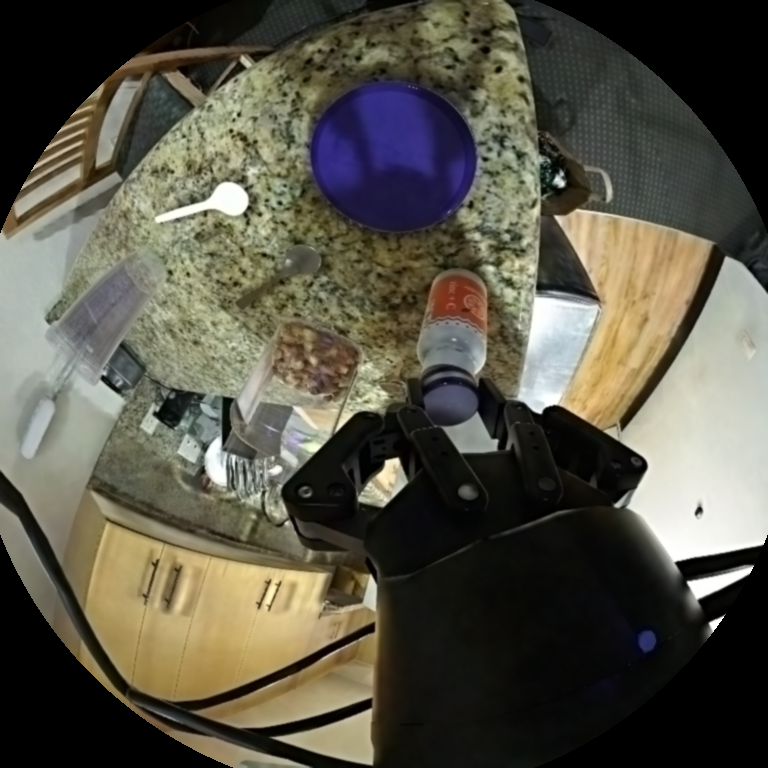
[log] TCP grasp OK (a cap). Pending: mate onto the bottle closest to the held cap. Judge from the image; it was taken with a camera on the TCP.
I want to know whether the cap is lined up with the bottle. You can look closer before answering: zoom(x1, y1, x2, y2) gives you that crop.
zoom(380, 310, 500, 430)
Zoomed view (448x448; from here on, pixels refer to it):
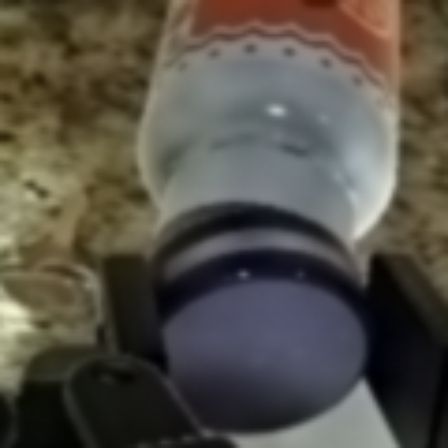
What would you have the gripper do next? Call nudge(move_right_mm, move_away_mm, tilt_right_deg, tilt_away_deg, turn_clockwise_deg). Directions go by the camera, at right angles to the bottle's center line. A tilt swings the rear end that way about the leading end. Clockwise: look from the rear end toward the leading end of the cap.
nudge(-0.3, 2.3, -13, 13, 0)
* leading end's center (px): (247, 299)
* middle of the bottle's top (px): (250, 267)
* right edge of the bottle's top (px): (350, 283)
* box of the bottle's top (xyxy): [151, 202, 350, 324]
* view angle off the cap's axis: 44°
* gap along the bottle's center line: 8.5 mm
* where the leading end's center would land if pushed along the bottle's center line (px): (253, 260)
